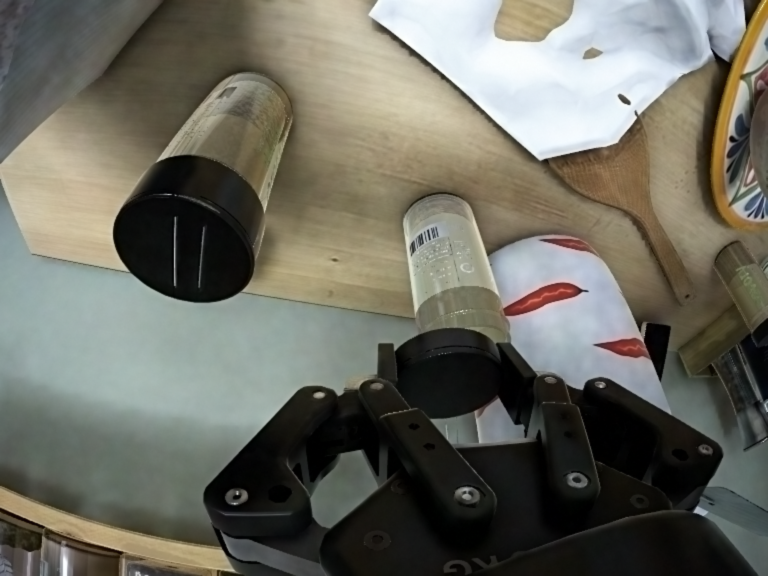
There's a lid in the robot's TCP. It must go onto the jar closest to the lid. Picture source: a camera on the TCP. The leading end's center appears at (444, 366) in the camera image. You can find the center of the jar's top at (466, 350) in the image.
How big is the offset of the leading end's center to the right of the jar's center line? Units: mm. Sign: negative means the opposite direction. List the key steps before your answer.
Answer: Leading end at (444, 366), jar at (466, 350)
Gap along the axis ≈ 12.0 mm
Pushed straight on, it lands at (440, 343)
Its miss has a component of 24.2 px to the left
Scale that way ≈ 2.09 px/mm
Offset = 24.2 / 2.09 = 11.6 mm
=> -11.6
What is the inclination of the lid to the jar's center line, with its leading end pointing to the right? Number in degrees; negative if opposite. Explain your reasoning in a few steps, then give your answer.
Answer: Leading end at (444, 366)
10 mm back along its center line: (447, 384)
If it were straight, that would be at (447, 386)
The difference has a component of 0.3 px to the right
At about 2.3 px/mm, that's 0.3 / 2.3 = 0.1 mm
Its tail end leans asin(0.1 / 10) = 1° that way, so its leading end points to the left
=> -1
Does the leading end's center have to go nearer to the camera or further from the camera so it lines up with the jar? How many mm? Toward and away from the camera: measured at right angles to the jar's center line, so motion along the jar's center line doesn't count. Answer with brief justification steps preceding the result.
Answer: Leading end at (444, 366), jar at (466, 350)
Gap along the axis ≈ 12.0 mm
Pushed straight on, it lands at (440, 343)
Its miss has a component of 11.1 px nearer to the camera
Scale that way ≈ 0.99 px/mm
Offset = 11.1 / 0.99 = 11.2 mm
=> 11.2 mm further
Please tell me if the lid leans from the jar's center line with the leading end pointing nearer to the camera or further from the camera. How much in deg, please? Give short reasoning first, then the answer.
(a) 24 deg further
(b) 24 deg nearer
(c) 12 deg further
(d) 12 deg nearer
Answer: Leading end at (444, 366)
10 mm back along its center line: (447, 384)
If it were straight, that would be at (447, 386)
The difference has a component of 1.8 px nearer to the camera
At about 0.88 px/mm, that's 1.8 / 0.88 = 2.0 mm
Its tail end leans asin(2.0 / 10) = 12° that way, so its leading end points further from the camera
=> c
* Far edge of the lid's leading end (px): (450, 396)
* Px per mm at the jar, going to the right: 2.0
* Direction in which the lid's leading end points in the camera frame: [-0.02, -0.63, 0.77]
